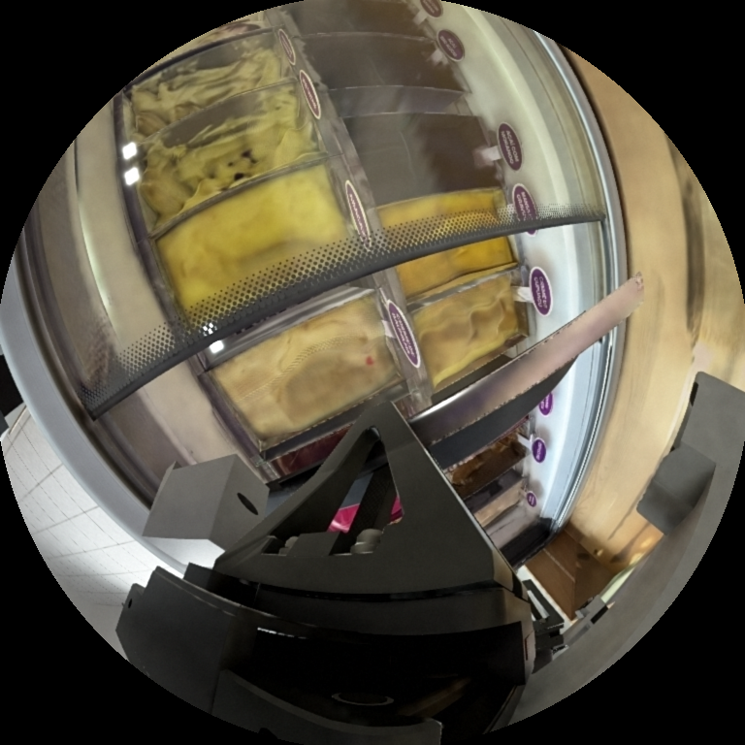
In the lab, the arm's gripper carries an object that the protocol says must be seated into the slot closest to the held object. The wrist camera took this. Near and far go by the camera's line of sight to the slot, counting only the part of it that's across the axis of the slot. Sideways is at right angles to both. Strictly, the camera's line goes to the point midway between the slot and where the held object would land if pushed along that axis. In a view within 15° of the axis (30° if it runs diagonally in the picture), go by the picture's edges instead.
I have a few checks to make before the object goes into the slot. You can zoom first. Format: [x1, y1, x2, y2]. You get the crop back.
[140, 340, 400, 600]
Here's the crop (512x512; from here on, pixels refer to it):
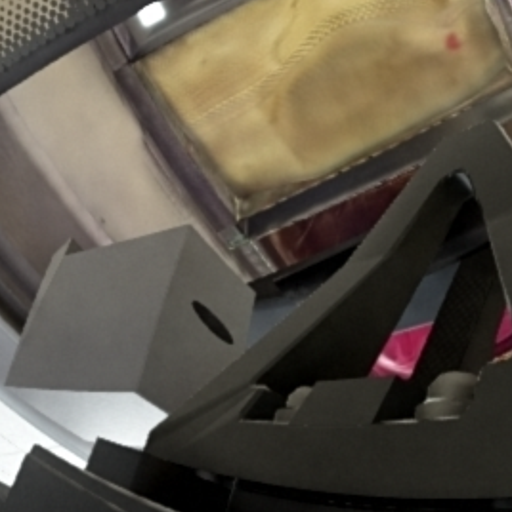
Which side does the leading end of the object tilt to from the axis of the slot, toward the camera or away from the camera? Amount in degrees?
away, 12 deg
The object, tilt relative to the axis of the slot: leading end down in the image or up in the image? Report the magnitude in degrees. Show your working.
Leading end at [297, 299]
30 mm back along its center line: [398, 257]
If it were straight, that would be at [414, 271]
The difference has a component of 16.8 px up in the image
At about 4.55 px/mm, that's 16.8 / 4.55 = 3.7 mm
Its back end leans asin(3.7 / 30) = 7° that way, so its leading end points down in the image
=> down, 7 deg
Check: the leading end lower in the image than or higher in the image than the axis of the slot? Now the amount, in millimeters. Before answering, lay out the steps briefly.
Leading end at [297, 299], slot at [213, 323]
Gap along the axis ≈ 29.1 mm
Pushed straight in, it lands at [205, 315]
Its miss has a component of 8.6 px up in the image
Scale that way ≈ 3.74 px/mm
Offset = 8.6 / 3.74 = 2.3 mm
=> higher, 2.3 mm
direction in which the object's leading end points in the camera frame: [-0.84, 0.49, 0.21]
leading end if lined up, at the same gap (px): [304, 307]
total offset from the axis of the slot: 3.5 mm
